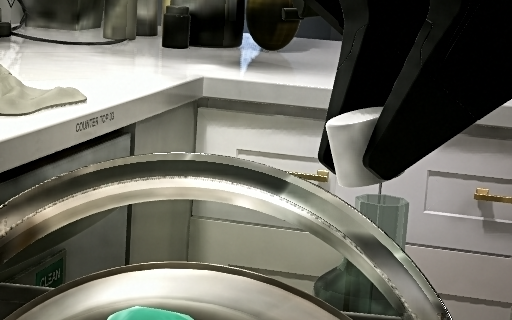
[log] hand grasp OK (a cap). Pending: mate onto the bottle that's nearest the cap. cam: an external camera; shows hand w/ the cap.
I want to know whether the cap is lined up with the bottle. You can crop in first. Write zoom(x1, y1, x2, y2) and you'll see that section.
zoom(310, 90, 450, 230)
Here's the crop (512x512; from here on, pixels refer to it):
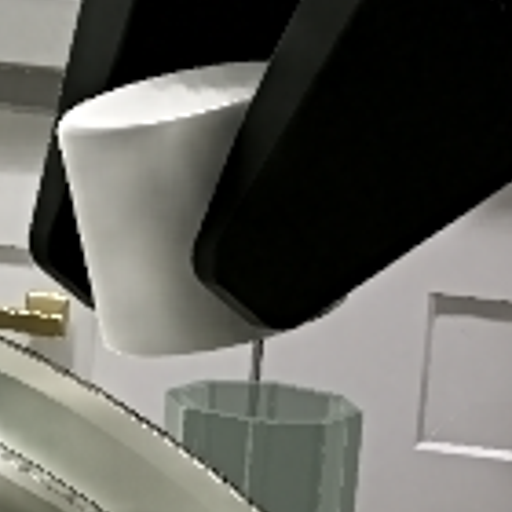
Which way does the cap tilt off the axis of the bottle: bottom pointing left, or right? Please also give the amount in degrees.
17° right
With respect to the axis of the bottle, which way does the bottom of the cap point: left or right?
right
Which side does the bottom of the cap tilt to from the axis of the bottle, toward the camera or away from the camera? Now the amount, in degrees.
4° away
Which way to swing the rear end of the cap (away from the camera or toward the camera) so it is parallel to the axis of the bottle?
away
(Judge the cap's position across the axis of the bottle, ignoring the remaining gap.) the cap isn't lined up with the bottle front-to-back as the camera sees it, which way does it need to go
back, away from the camera
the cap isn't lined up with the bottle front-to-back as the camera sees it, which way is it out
forward, toward the camera
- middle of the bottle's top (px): (264, 401)
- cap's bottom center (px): (227, 316)
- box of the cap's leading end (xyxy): [103, 276, 351, 358]
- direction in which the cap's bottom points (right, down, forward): [0.23, 0.95, 0.21]
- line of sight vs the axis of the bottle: 78°
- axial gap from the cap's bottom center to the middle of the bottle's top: 8.0 mm
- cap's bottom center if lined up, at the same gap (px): (271, 315)
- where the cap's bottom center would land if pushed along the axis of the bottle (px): (220, 402)
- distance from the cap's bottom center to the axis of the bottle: 4.6 mm
